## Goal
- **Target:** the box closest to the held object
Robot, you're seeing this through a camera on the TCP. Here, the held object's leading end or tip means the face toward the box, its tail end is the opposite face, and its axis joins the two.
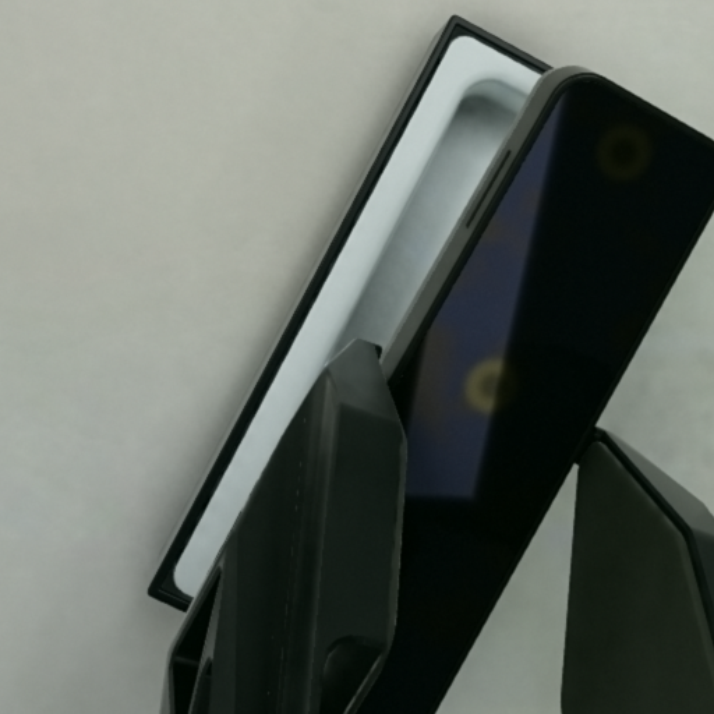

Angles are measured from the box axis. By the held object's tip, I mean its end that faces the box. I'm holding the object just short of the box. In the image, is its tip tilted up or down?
Up
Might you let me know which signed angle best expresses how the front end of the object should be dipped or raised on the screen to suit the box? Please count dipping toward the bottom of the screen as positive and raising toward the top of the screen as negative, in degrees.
+15°
